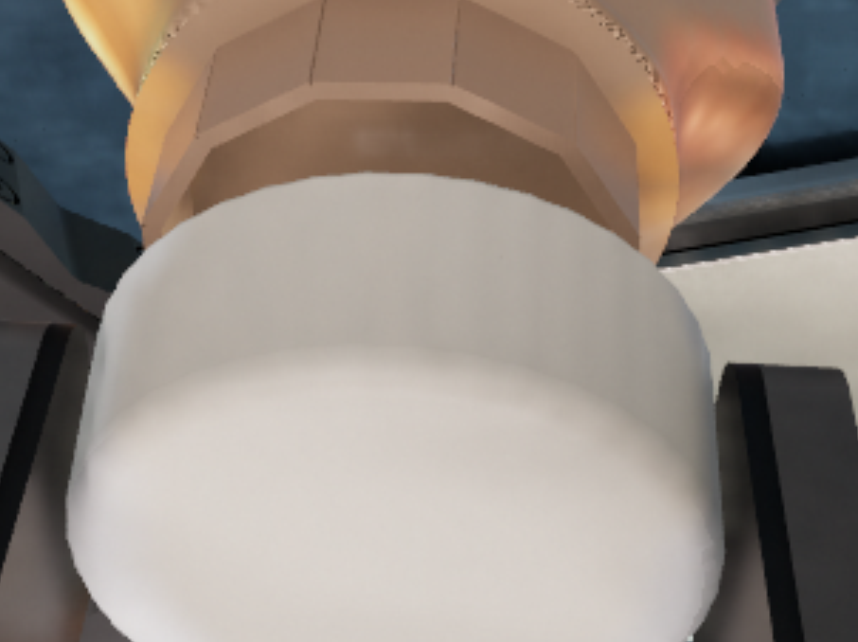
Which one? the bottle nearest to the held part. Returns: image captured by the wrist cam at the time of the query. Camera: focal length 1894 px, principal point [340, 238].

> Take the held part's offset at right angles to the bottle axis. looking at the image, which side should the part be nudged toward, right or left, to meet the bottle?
left

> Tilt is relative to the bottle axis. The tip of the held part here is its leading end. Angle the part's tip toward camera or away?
away

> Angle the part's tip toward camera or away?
away

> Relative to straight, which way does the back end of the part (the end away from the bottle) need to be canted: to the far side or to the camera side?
Camera side
